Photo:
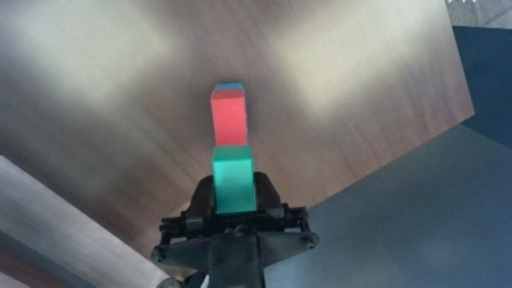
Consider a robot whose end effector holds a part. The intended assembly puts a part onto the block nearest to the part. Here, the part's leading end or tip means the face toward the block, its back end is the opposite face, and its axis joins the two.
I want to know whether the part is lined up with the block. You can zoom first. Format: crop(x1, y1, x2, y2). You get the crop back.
crop(150, 60, 360, 270)
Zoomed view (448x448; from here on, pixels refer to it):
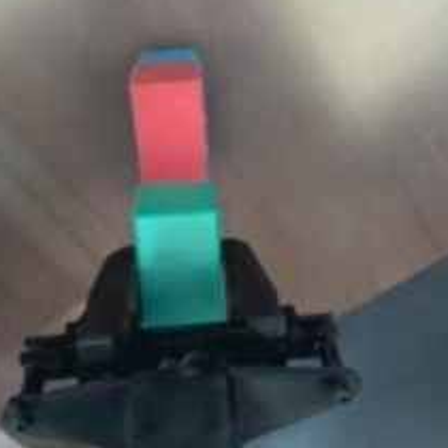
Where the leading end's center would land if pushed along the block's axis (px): (180, 216)
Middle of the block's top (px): (171, 150)
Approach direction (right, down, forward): [-0.09, -0.45, 0.89]

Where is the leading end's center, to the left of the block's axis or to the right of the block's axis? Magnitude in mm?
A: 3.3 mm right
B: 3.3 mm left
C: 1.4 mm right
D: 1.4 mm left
A
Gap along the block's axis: 25.4 mm
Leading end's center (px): (180, 248)
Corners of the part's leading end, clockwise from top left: (137, 182), (213, 178), (219, 306), (151, 311)

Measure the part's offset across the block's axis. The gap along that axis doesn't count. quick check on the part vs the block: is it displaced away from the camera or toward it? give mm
away from the camera, 32.5 mm

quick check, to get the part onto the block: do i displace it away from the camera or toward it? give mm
toward the camera, 32.5 mm

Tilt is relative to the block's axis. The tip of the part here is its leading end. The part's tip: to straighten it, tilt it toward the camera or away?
Toward, by 5°.

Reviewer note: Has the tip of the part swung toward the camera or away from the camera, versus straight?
The tip has swung 5° away from the camera.
